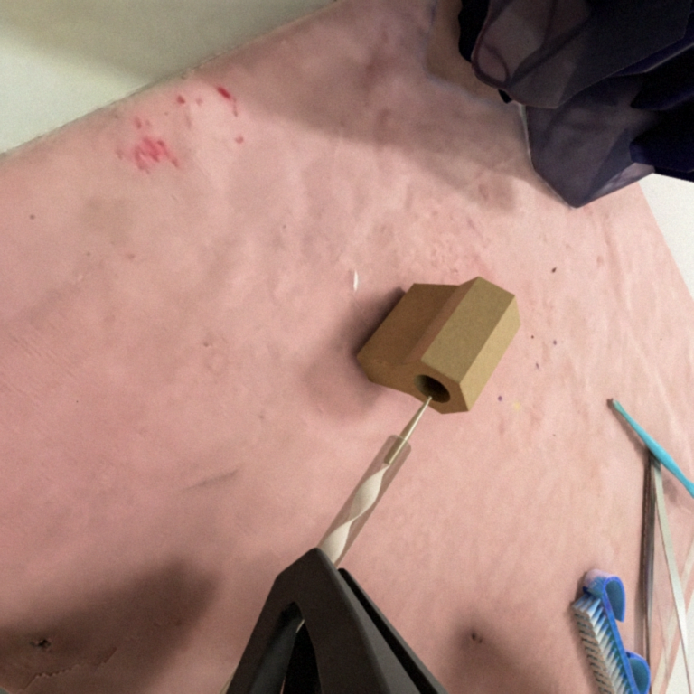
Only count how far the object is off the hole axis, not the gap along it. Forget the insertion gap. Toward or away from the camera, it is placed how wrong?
Too much toward the camera
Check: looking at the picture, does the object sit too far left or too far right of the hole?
Too far right
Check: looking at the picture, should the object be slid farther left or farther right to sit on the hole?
Farther left
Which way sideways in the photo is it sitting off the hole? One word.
right
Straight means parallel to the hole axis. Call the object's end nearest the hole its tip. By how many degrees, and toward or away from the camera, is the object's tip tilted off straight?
6 degrees, toward the camera.
